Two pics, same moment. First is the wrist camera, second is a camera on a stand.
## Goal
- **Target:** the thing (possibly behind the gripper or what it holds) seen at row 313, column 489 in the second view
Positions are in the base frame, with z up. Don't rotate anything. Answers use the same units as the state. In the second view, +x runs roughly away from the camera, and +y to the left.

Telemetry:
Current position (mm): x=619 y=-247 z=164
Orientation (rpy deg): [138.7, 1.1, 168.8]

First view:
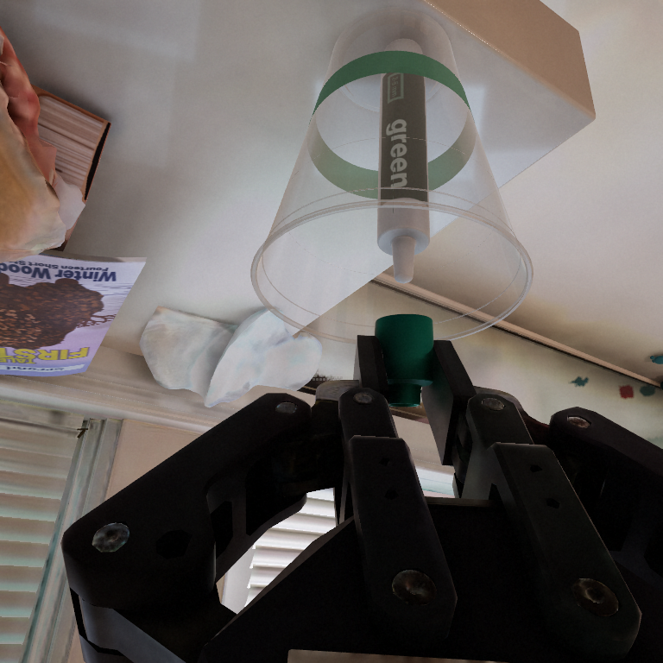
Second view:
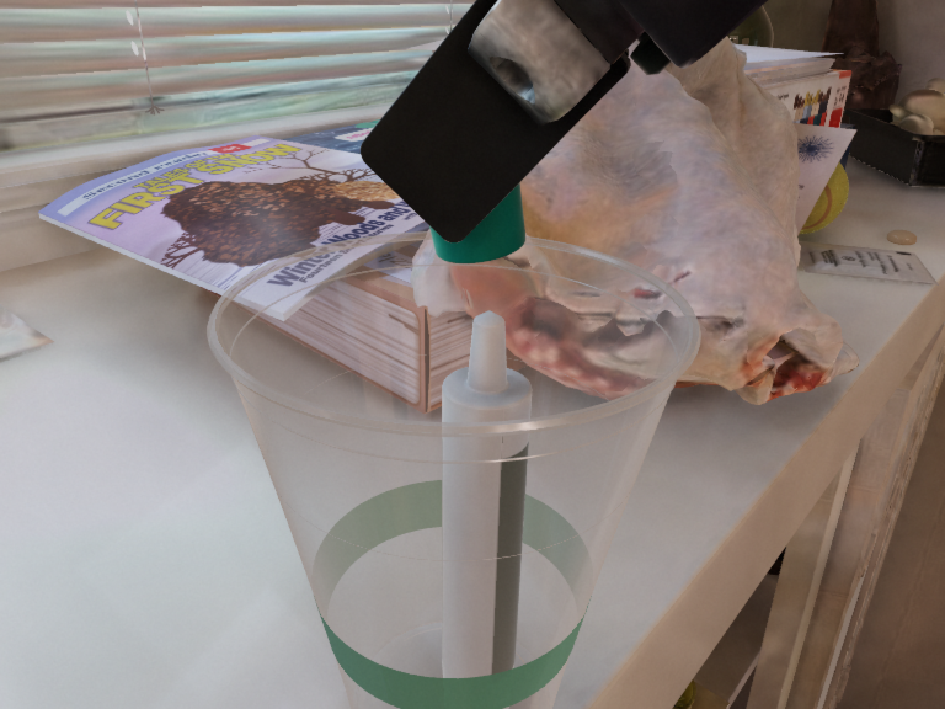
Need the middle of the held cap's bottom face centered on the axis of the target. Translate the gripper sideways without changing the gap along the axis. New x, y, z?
x=619 y=-249 z=164
